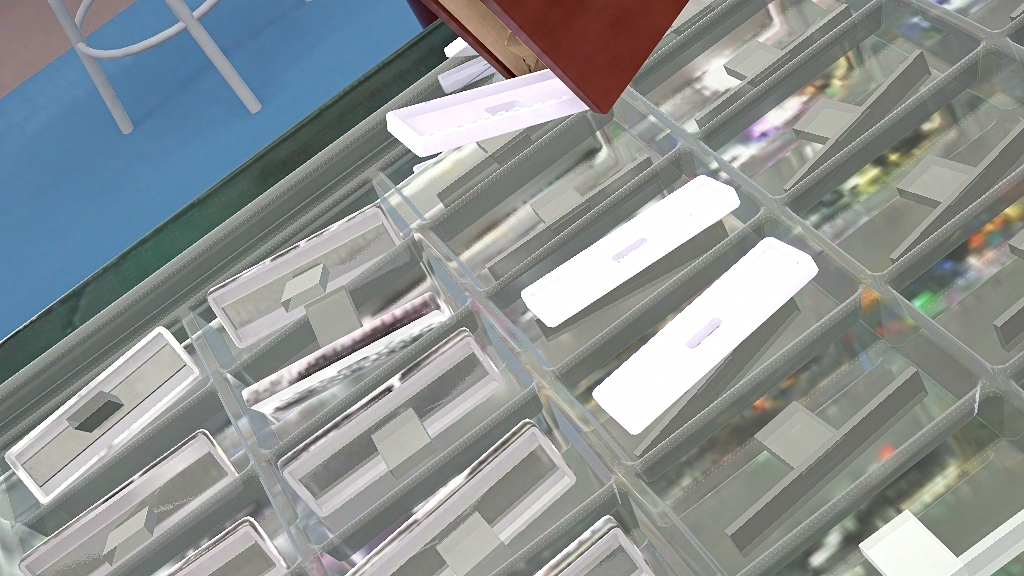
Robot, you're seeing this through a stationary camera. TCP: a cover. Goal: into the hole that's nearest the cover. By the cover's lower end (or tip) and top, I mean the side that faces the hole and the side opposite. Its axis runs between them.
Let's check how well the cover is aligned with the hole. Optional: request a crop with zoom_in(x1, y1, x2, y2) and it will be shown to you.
zoom_in(320, 0, 870, 550)
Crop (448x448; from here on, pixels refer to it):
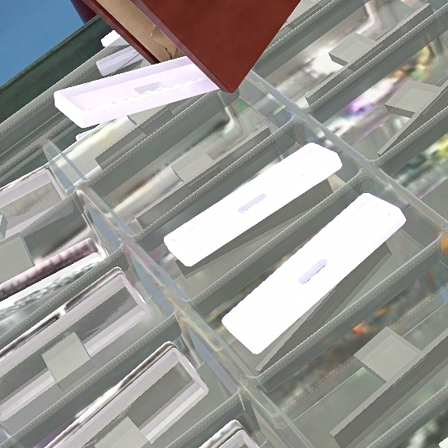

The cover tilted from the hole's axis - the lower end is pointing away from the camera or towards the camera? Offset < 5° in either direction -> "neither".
Towards

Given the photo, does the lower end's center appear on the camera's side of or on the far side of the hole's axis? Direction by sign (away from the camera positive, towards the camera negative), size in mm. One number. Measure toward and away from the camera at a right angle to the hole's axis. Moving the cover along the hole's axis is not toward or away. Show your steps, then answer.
Lower end at (150, 94), hole at (187, 151)
Gap along the axis ≈ 18.9 mm
Pushed straight in, it lands at (186, 158)
Its miss has a component of 5.5 px towards the camera
Scale that way ≈ 3.13 px/mm
Offset = 5.5 / 3.13 = 1.8 mm
Answer: -1.8

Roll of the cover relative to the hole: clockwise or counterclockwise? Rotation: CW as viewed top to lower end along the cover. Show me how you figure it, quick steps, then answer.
Across its lower end, its midline runs from (66, 118) to (227, 72)
Matched to the hole, that would run from (64, 116) to (230, 74)
So it's rolled about 4° counterclockwise
Answer: Counterclockwise

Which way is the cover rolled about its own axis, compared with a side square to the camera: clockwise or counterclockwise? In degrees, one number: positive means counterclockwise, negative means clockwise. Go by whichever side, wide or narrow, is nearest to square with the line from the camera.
28

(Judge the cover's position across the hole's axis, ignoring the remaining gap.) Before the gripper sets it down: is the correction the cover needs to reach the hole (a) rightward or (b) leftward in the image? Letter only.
a

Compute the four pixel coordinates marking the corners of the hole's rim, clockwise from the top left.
(87, 185), (239, 73), (293, 115), (131, 237)

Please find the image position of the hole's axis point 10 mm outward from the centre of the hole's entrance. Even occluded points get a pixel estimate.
(169, 118)

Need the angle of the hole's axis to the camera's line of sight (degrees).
50°

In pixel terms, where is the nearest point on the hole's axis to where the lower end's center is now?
(151, 87)
